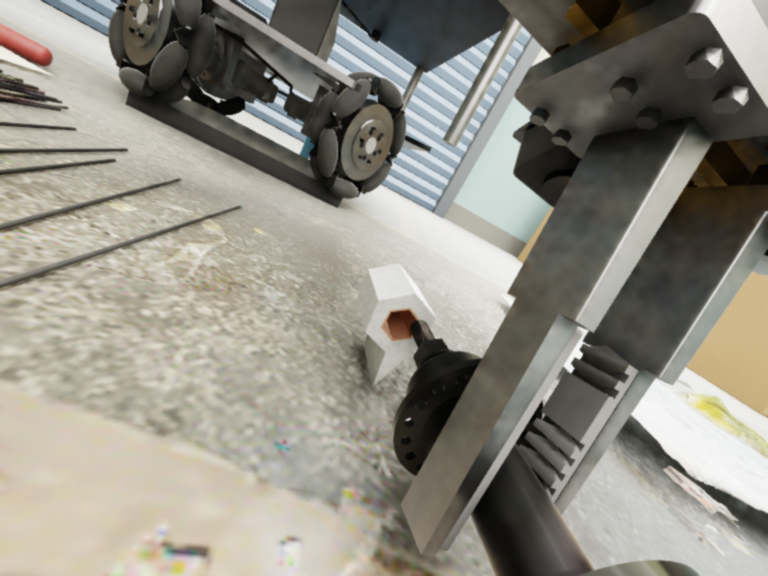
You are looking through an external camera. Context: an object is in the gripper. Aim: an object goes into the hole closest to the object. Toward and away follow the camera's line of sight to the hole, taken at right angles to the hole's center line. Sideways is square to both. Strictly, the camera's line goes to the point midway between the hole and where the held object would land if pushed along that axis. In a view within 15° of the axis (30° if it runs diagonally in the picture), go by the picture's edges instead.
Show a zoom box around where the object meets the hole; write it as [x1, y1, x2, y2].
[340, 290, 460, 410]
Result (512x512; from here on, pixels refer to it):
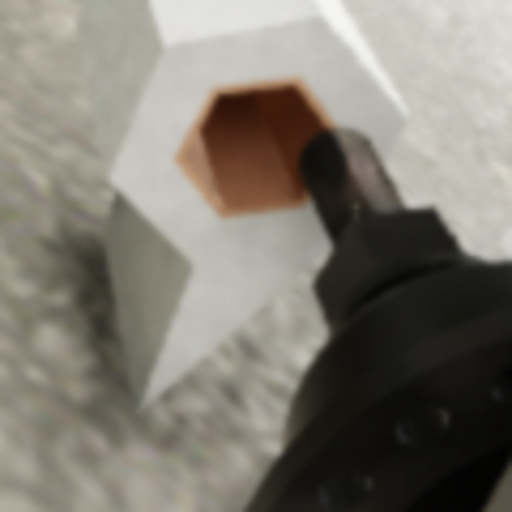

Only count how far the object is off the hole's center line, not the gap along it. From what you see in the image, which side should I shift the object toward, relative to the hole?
The left

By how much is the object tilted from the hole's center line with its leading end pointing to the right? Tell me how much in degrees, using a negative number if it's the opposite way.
0

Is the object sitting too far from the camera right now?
Yes

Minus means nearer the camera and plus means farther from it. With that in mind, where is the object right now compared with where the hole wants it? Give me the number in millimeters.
+3.3 mm
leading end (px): (334, 156)
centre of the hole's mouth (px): (259, 148)
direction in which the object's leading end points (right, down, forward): [-0.17, -0.40, 0.90]
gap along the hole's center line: 1.5 mm
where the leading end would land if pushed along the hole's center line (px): (330, 148)
